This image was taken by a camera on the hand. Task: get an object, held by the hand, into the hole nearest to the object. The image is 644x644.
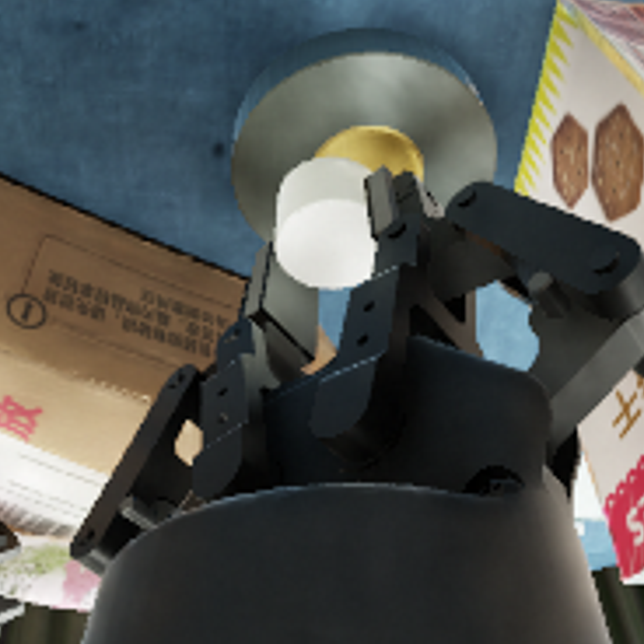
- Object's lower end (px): (329, 197)
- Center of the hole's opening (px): (366, 174)
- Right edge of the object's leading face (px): (379, 189)
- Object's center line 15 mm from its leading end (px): (332, 228)
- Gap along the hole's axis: 13.9 mm
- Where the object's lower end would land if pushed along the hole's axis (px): (326, 171)
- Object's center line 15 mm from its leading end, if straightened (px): (332, 228)
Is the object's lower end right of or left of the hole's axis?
Left
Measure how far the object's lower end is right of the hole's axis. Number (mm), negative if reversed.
-12.7
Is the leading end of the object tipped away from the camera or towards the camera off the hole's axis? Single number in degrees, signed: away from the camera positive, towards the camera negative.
-0.7
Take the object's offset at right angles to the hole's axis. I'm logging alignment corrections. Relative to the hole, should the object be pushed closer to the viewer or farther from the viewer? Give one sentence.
It should be pushed farther from the viewer.
